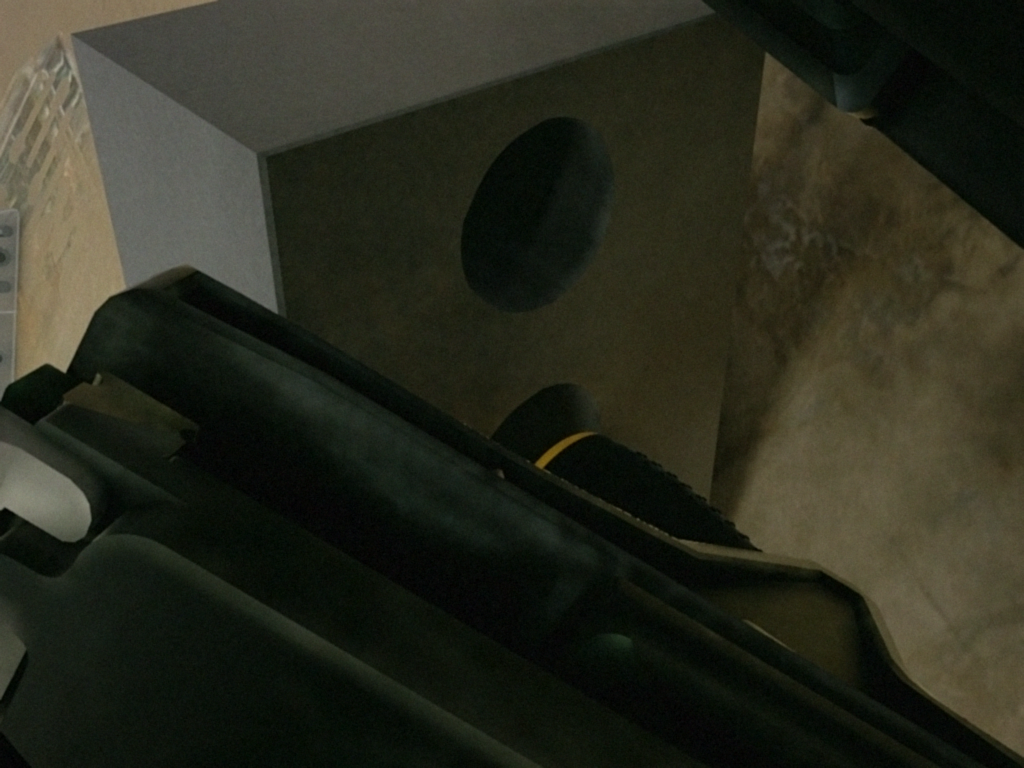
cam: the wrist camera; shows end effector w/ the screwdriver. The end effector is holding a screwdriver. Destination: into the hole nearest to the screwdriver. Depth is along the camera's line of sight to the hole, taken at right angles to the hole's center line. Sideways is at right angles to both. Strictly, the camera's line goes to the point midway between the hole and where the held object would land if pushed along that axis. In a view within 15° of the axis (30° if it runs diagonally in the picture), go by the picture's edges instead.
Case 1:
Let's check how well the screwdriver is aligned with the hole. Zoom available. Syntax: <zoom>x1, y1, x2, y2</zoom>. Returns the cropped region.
<zoom>400, 300, 700, 600</zoom>
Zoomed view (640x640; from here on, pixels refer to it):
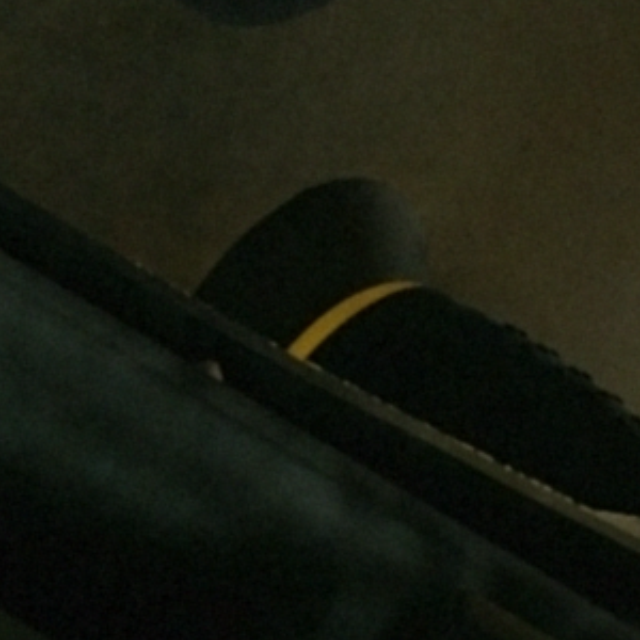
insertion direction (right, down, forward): [-0.64, -0.45, 0.63]
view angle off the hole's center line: 55°

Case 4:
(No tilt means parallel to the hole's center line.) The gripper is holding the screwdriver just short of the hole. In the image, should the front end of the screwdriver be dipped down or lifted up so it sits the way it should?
down

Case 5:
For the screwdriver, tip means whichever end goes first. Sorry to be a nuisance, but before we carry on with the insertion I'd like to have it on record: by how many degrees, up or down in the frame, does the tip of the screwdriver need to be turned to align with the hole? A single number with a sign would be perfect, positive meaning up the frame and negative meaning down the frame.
-7°
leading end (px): x=318, y=359
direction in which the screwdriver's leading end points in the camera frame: [-0.64, -0.60, 0.48]
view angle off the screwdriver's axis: 65°
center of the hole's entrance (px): x=298, y=348
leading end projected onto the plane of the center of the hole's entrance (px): x=301, y=346

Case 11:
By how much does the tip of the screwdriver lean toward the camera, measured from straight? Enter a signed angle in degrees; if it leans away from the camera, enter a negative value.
10°

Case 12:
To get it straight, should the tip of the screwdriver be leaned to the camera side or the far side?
Lean it 10° to the far side.
